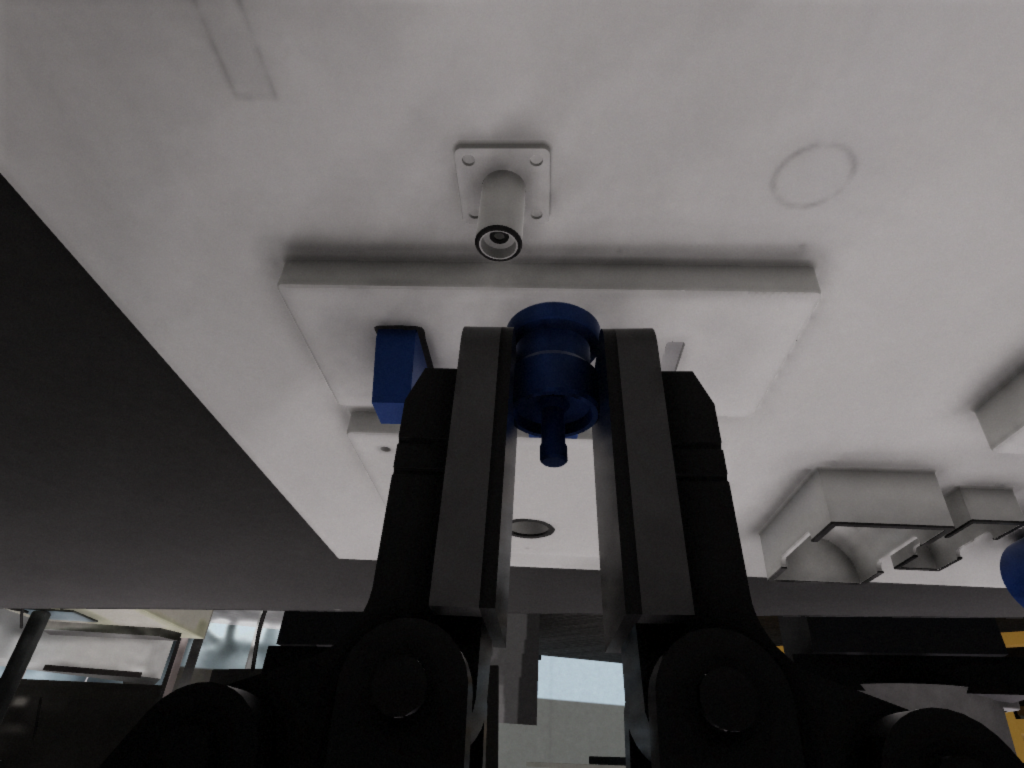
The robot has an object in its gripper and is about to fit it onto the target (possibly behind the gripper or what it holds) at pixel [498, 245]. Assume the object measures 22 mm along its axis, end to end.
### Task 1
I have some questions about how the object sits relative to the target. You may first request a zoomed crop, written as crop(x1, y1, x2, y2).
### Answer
crop(360, 40, 820, 500)
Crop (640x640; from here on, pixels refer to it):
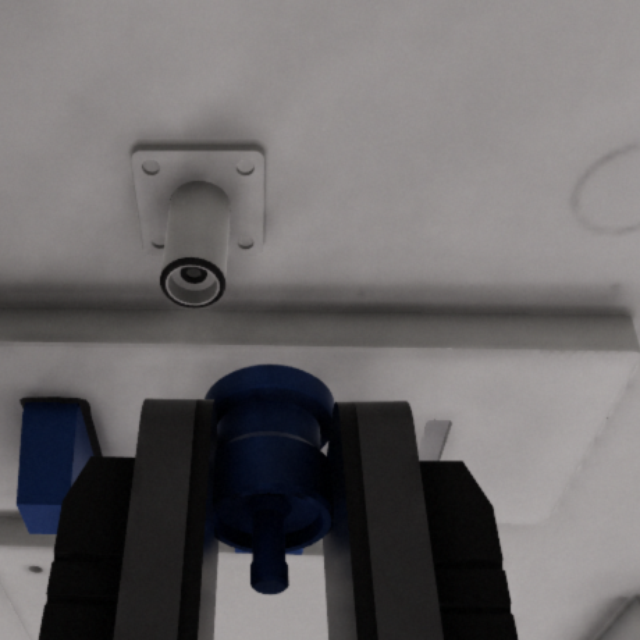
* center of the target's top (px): (192,285)
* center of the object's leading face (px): (268,405)
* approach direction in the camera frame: [0.05, -0.83, 0.55]
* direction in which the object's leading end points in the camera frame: [0.04, -0.83, 0.56]
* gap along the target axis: 21.4 mm
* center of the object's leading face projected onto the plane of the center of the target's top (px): (271,270)

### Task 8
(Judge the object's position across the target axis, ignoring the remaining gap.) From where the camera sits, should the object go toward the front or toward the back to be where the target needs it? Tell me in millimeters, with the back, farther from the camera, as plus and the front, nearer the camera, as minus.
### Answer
+3.4 mm

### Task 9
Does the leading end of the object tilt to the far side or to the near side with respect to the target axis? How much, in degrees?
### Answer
0°

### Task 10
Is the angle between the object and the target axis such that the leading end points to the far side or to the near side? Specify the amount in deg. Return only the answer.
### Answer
0°

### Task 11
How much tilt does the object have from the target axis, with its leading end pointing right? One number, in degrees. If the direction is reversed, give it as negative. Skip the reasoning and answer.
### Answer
-1
